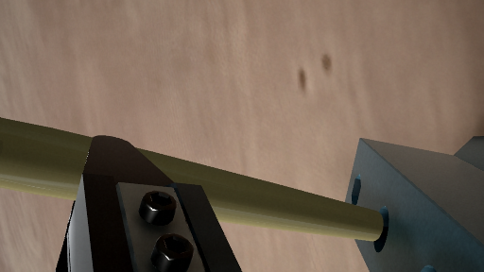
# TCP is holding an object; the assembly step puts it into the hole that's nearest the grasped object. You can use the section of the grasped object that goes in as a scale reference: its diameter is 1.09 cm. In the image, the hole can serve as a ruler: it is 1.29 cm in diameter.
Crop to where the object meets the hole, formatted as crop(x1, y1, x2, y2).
crop(250, 92, 430, 272)
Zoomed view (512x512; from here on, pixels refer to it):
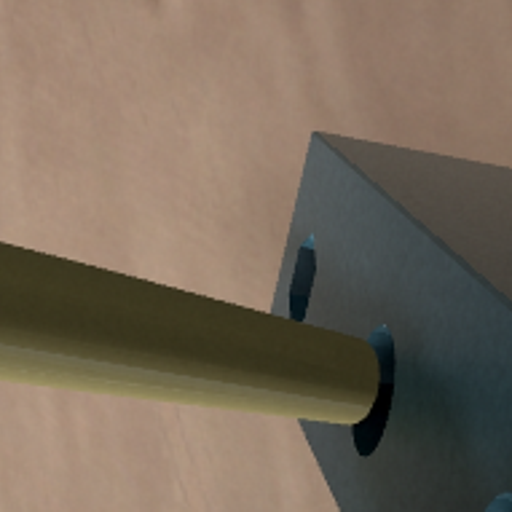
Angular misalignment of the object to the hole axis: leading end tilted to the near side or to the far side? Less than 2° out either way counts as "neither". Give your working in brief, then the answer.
If it were straight, the object would be seen about 74° from end-on
It's seen about 55° from end-on
Its tail end leans 74 - 55 = 19° to the near side, so its leading end points to the far side
Answer: Far side
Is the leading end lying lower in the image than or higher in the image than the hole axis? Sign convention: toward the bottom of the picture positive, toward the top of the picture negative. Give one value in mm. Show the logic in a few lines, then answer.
Leading end at (352, 380), hole at (372, 390)
Gap along the axis ≈ 1.6 mm
Pushed straight in, it lands at (367, 383)
Its miss has a component of 5.3 px toward the top of the picture
Scale that way ≈ 10.27 px/mm
Offset = 5.3 / 10.27 = 0.5 mm
Answer: -0.5
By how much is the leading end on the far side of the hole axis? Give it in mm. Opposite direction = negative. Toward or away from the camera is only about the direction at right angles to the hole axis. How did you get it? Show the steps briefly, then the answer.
Leading end at (352, 380), hole at (372, 390)
Gap along the axis ≈ 1.6 mm
Pushed straight in, it lands at (367, 383)
Its miss has a component of 5.6 px to the far side
Scale that way ≈ 3.01 px/mm
Offset = 5.6 / 3.01 = 1.9 mm
Answer: 1.9
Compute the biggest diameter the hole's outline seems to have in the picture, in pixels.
133 px
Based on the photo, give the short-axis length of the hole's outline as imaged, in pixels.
39 px
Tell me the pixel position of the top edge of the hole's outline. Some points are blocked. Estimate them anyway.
(382, 324)
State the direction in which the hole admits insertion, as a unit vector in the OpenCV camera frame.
[0.98, 0.19, -0.03]
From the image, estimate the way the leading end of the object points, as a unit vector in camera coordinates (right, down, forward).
[0.92, 0.22, 0.31]
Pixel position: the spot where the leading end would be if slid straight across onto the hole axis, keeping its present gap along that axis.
(356, 387)
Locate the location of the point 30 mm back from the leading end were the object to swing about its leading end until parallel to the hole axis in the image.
(54, 322)
